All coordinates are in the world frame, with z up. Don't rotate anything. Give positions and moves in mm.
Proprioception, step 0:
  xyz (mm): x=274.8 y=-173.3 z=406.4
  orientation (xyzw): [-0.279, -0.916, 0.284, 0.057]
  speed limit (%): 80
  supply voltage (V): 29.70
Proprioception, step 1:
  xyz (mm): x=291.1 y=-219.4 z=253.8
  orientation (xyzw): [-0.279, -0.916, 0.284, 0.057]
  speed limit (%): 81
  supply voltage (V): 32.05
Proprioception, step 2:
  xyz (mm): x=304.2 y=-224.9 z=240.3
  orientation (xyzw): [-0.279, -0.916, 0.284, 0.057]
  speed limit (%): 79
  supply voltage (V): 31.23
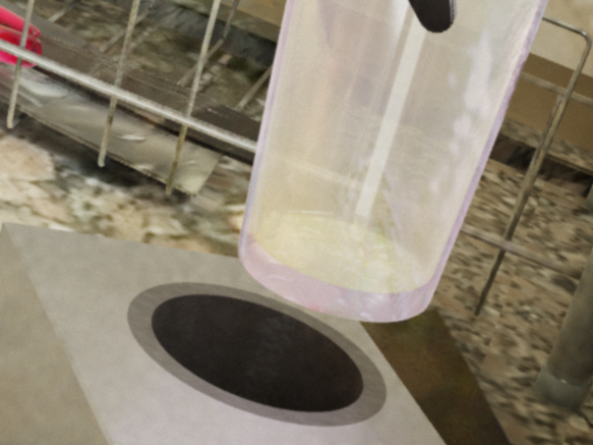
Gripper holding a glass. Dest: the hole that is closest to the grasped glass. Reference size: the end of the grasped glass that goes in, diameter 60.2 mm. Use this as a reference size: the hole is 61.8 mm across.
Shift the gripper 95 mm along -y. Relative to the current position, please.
x=0.0 y=-95.0 z=0.0

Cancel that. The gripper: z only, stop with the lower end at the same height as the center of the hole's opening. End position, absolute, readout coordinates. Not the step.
x=304.2 y=-224.9 z=215.2

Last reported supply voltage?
31.23 V
